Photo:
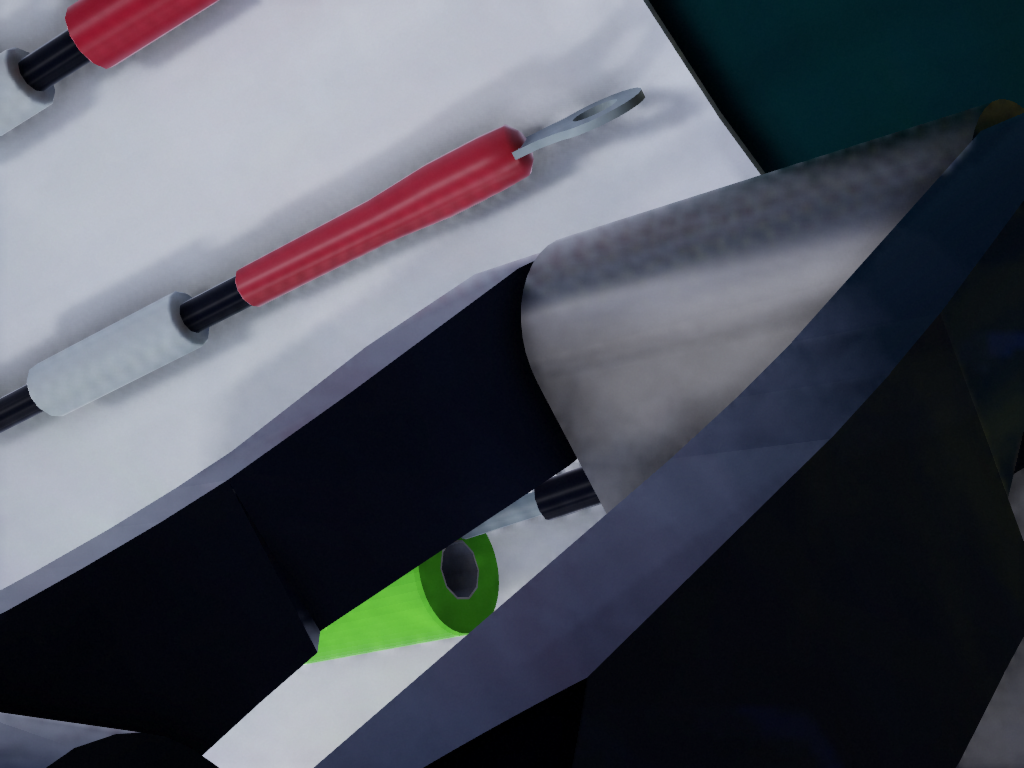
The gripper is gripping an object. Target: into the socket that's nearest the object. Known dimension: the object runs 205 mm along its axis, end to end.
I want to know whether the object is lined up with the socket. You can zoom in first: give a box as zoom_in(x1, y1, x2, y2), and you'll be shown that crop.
zoom_in(380, 410, 580, 610)
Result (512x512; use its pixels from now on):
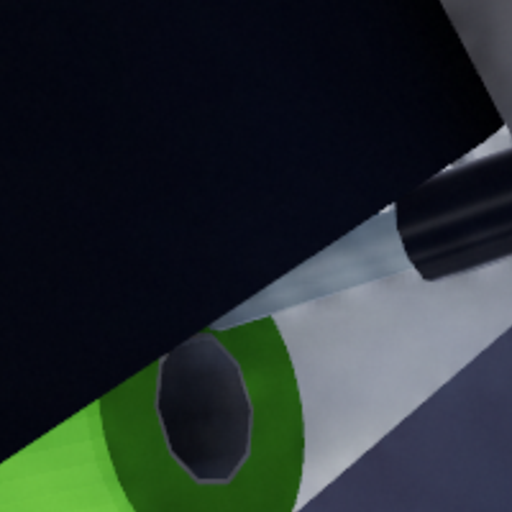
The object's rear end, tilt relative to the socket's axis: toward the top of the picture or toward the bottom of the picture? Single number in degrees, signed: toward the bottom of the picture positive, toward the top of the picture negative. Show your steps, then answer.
Leading end at [210, 304]
10 mm back along its center line: [420, 233]
If it were straight, that would be at [405, 256]
The difference has a component of 19.4 px toward the top of the picture
At about 25.21 px/mm, that's 19.4 / 25.21 = 0.8 mm
Its rear end leans asin(0.8 / 10) = 5° that way, so its leading end points toward the bottom of the picture
=> -5
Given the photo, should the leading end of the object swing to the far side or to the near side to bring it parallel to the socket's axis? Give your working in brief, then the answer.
Leading end at [210, 304]
10 mm back along its center line: [420, 233]
If it were straight, that would be at [405, 256]
The difference has a component of 22.6 px to the far side
At about 13.83 px/mm, that's 22.6 / 13.83 = 1.6 mm
Its rear end leans asin(1.6 / 10) = 9° that way, so its leading end points to the near side
=> far side
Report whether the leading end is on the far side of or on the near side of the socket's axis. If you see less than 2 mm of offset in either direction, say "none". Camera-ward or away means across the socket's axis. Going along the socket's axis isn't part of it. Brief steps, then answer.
Leading end at [210, 304], socket at [205, 408]
Gap along the axis ≈ 0.5 mm
Pushed straight in, it lands at [201, 306]
Its miss has a component of 18.3 px to the far side
Scale that way ≈ 14.88 px/mm
Offset = 18.3 / 14.88 = 1.2 mm
=> none
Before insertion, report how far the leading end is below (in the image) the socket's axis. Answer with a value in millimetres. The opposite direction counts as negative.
-4.1
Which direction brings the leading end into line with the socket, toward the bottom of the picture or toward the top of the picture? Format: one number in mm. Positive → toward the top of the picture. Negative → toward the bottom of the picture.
-4.1
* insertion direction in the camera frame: [-0.80, 0.26, 0.55]
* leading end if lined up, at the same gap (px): [214, 405]
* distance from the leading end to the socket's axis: 4.3 mm
